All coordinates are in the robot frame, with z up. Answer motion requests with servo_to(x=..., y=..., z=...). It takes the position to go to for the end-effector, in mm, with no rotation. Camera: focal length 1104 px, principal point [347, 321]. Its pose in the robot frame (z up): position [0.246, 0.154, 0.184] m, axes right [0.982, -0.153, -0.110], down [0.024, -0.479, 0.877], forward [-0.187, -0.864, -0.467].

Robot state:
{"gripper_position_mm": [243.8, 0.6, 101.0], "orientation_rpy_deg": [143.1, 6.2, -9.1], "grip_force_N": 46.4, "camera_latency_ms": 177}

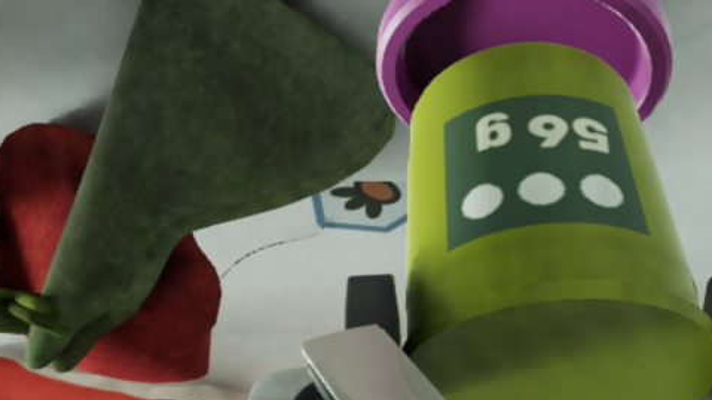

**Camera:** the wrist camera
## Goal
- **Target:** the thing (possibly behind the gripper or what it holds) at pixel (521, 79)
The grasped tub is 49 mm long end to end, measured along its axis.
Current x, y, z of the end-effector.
[243.8, 0.6, 101.0]
